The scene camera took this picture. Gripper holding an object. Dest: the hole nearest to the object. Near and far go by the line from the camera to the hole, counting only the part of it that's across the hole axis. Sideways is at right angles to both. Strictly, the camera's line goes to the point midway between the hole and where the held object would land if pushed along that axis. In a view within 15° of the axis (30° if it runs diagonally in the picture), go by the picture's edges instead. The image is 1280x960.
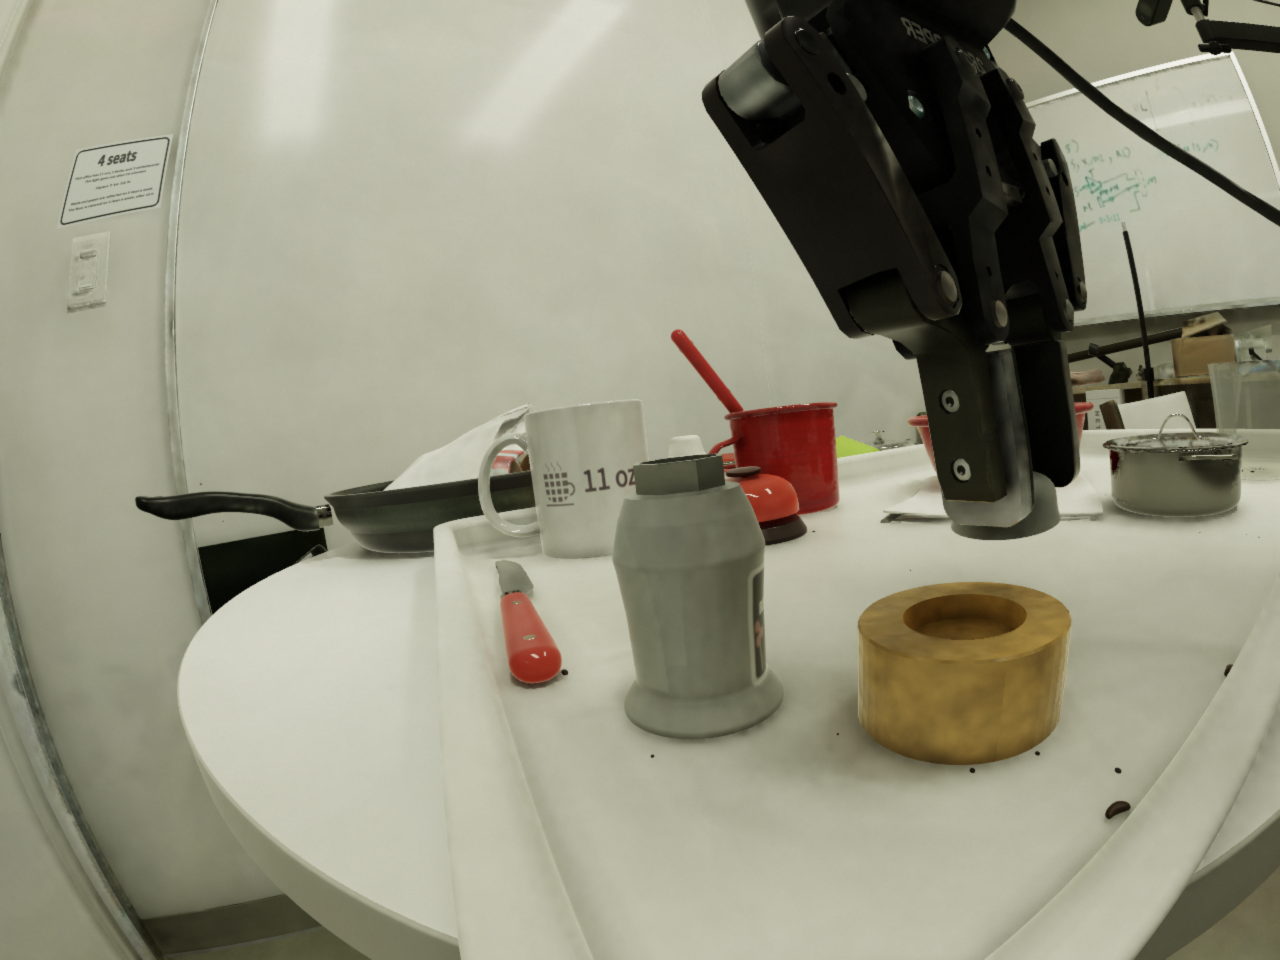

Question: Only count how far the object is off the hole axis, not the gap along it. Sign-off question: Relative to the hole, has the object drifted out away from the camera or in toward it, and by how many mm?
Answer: Out away from the camera, 17.3 mm

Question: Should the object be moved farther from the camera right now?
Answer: No

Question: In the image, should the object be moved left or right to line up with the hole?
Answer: Left

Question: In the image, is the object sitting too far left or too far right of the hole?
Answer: Right

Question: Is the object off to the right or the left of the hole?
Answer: It's off to the right.

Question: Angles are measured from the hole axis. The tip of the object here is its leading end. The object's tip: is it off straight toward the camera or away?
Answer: Away, by 5°.

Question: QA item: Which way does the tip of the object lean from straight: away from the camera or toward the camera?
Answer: The tip leans 5° away from the camera.

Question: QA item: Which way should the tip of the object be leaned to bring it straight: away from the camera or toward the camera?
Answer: The tip should be leaned 5° toward the camera.

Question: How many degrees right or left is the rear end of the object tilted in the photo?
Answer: 3° left.

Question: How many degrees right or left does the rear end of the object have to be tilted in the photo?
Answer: 3° right.
